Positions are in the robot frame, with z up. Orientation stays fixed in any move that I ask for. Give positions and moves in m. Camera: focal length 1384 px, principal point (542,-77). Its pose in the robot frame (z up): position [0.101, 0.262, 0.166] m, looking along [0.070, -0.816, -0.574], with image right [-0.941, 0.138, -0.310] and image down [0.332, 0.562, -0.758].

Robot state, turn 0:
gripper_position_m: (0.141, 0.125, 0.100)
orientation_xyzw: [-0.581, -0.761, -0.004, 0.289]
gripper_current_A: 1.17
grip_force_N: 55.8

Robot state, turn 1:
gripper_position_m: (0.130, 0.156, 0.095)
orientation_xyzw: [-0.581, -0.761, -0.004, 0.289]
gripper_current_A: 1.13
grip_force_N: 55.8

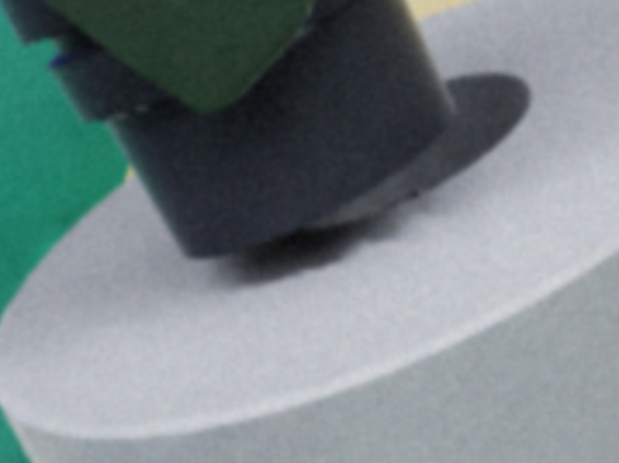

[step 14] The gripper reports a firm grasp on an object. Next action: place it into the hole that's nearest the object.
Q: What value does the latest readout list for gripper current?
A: 1.13 A
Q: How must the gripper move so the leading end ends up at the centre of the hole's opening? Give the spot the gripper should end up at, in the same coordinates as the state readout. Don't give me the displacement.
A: (0.125, 0.148, 0.088)
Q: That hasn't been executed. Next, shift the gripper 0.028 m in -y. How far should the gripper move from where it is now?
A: (0.000, -0.028, 0.000)
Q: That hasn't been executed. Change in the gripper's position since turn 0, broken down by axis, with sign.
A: (-0.011, 0.031, -0.005)
